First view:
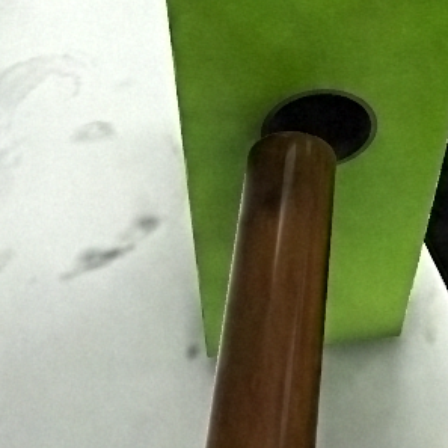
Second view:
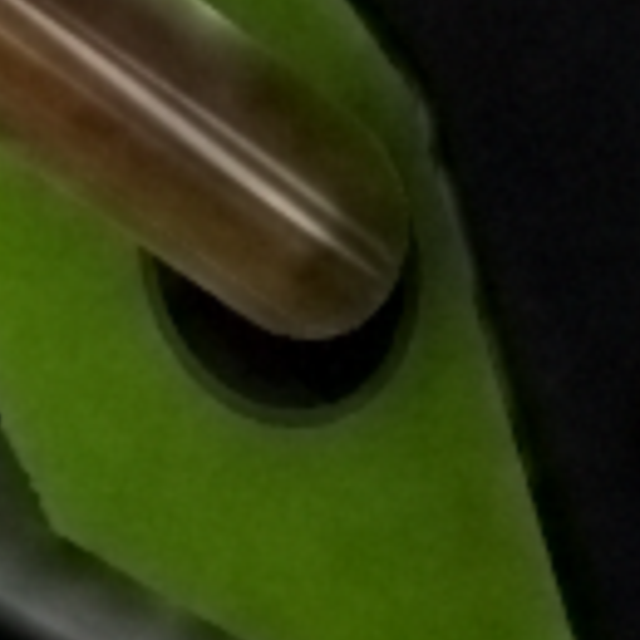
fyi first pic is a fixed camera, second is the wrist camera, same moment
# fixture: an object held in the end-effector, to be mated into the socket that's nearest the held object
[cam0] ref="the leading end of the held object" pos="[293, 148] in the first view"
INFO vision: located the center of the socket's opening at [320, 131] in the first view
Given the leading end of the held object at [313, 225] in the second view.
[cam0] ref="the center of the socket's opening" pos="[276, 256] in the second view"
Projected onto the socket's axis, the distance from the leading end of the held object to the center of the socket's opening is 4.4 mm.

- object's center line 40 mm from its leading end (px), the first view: [266, 393]
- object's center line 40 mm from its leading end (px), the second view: [97, 66]
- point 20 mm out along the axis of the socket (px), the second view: [171, 245]
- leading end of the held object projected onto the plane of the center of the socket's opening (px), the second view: [334, 227]
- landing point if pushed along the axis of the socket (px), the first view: [293, 129]
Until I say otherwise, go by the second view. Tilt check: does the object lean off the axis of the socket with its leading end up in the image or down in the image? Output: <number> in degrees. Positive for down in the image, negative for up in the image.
+11.5
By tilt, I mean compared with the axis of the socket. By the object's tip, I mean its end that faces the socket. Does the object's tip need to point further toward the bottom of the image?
No
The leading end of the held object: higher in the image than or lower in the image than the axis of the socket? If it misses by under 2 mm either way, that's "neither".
higher
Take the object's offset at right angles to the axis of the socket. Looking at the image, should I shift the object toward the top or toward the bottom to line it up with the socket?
Shift it toward the bottom of the image.
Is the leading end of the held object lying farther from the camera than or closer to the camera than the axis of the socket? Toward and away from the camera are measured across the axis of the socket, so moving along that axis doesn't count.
closer
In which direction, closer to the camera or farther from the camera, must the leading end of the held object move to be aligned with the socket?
farther
